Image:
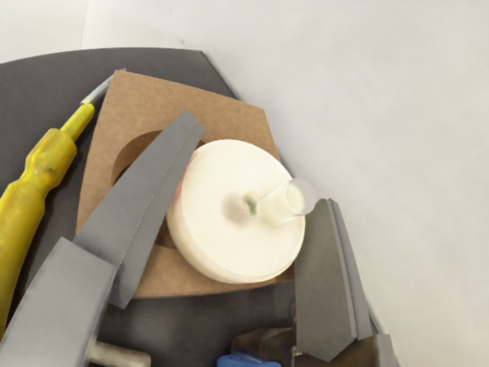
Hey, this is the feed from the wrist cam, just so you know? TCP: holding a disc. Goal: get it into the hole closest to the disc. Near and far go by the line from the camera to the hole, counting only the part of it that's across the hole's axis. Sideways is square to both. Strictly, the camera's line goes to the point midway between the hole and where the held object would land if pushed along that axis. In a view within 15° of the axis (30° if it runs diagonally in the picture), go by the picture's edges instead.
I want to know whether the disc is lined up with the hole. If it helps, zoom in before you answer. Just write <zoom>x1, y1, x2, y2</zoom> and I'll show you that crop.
<zoom>70, 67, 370, 367</zoom>
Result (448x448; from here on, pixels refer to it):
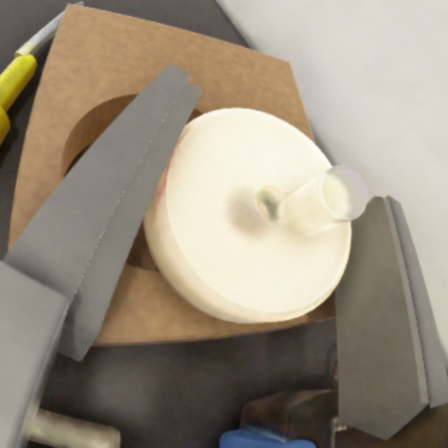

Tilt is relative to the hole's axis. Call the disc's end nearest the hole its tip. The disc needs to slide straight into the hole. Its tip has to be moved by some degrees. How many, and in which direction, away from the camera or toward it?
5 degrees, toward the camera.

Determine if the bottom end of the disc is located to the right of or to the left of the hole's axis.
Right

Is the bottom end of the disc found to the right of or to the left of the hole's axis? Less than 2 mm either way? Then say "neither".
Right

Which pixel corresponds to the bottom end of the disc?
(240, 222)

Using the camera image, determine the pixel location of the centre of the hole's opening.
(162, 172)

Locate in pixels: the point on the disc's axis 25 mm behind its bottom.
(316, 174)

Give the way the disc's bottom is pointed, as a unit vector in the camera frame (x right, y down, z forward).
[-0.49, 0.39, 0.78]

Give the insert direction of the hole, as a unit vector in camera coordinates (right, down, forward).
[-0.50, 0.48, 0.72]

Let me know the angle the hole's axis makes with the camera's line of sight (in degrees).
34°

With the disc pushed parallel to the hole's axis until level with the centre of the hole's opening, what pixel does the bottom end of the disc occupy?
(233, 228)

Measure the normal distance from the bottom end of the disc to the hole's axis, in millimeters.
19.2 mm
